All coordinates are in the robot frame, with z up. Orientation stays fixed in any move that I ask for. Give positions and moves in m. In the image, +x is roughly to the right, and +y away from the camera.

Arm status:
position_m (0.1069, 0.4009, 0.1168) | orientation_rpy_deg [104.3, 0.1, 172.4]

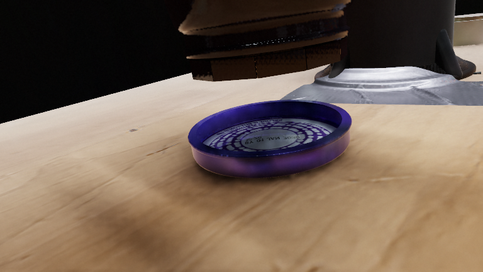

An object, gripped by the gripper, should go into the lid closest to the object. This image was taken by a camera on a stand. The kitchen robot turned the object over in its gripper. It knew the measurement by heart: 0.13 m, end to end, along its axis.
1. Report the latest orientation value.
[104.3, 0.1, 172.4]
